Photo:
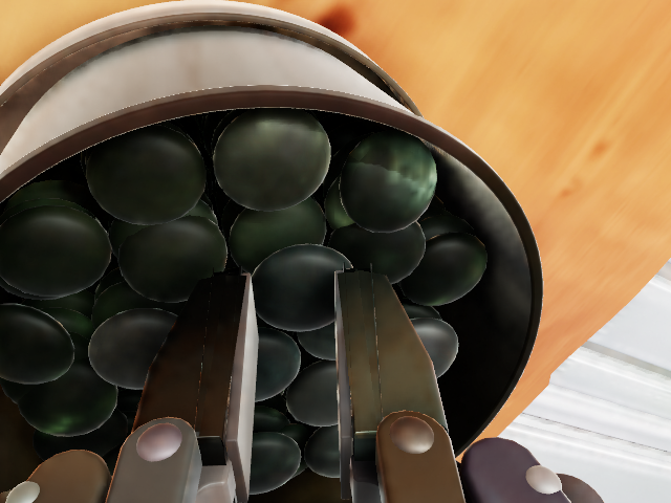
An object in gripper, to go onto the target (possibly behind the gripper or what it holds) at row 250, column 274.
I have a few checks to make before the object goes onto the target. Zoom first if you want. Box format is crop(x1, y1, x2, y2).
crop(200, 160, 380, 340)
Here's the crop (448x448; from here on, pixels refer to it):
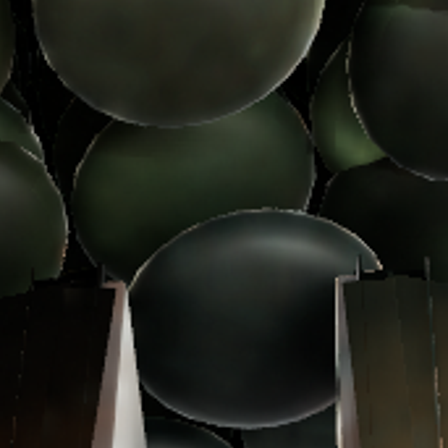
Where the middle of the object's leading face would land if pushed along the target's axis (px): [232, 241]
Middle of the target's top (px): [185, 224]
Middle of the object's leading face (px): [255, 305]
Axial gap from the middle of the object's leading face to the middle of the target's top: 8.4 mm
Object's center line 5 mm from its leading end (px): [263, 348]
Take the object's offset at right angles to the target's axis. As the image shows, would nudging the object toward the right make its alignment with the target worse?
Yes
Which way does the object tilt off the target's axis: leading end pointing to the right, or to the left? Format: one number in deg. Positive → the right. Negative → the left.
6
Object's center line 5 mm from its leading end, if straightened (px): [269, 347]
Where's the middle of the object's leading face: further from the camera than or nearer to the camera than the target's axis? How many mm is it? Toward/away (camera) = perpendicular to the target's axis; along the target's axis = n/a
3.2 mm further
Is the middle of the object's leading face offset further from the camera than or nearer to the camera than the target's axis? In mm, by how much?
3.2 mm further
